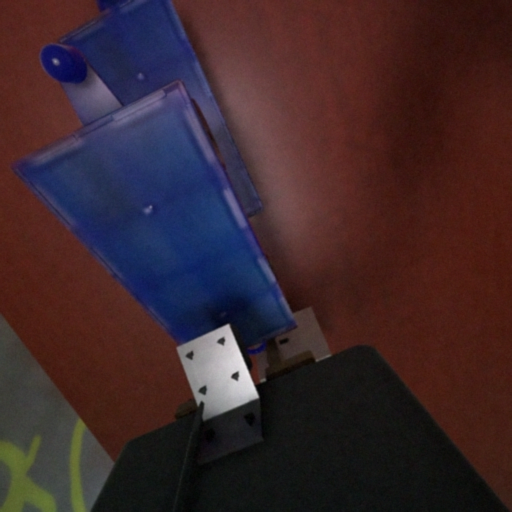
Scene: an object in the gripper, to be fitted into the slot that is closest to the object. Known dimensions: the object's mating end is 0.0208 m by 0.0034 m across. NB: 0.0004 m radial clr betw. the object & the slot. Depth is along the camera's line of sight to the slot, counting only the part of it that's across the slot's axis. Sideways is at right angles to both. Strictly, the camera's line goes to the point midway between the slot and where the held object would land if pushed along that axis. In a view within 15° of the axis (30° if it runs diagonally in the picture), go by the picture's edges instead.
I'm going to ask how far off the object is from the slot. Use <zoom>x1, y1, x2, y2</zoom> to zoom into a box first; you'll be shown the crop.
<zoom>190, 290, 320, 420</zoom>
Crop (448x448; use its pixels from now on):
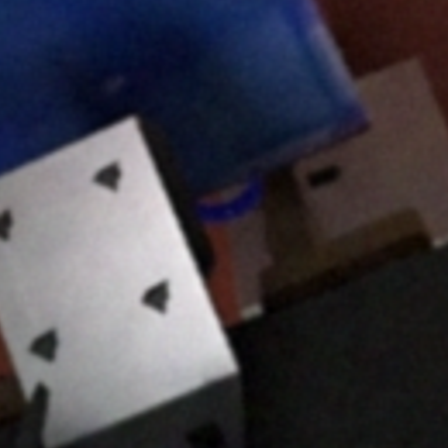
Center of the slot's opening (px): [293, 187]
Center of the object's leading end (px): [235, 214]
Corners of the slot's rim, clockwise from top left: [251, 195], [332, 165], [336, 179], [254, 210]
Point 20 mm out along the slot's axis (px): [265, 141]
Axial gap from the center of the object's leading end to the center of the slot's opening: 17.2 mm
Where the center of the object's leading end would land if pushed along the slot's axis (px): [262, 253]
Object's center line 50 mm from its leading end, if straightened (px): [141, 76]
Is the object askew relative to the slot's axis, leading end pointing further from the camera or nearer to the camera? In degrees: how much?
Nearer, 2 degrees
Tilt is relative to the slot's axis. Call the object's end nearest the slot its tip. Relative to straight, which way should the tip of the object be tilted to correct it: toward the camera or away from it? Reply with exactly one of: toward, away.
away
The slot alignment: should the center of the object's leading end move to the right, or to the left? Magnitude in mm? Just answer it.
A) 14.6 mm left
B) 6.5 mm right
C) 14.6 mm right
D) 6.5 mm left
C
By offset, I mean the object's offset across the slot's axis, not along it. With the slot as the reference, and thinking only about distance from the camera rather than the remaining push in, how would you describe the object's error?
Closer to the camera than the target
